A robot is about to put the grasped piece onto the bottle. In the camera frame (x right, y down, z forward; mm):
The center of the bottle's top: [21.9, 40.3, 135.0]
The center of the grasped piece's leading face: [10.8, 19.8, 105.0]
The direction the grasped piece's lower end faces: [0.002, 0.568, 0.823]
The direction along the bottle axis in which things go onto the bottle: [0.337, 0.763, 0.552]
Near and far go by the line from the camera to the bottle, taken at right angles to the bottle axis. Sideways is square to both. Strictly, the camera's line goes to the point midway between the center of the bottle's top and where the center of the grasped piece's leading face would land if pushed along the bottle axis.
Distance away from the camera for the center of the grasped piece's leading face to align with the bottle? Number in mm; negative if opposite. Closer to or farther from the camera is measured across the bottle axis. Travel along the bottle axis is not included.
12.2

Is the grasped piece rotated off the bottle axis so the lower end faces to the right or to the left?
left

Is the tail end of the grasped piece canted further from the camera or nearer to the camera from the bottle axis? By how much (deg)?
24° nearer
